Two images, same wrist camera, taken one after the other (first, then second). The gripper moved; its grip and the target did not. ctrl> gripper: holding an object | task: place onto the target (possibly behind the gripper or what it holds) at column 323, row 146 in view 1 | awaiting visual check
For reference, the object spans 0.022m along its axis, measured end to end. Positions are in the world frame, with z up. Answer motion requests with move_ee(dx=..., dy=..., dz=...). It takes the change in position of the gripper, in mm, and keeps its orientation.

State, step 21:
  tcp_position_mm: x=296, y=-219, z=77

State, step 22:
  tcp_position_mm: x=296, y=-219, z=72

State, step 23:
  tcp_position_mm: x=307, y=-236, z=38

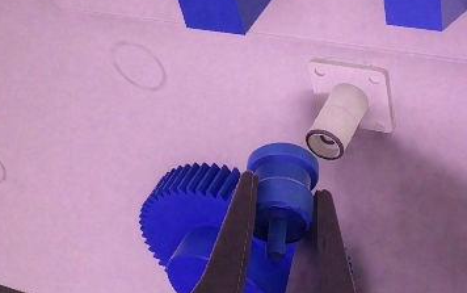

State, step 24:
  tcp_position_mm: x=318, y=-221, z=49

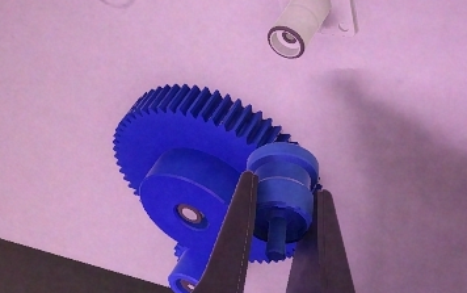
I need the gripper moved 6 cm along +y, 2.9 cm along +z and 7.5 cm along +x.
move_ee(dx=75, dy=60, dz=29)
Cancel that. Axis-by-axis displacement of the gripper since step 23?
x=11, y=15, z=11
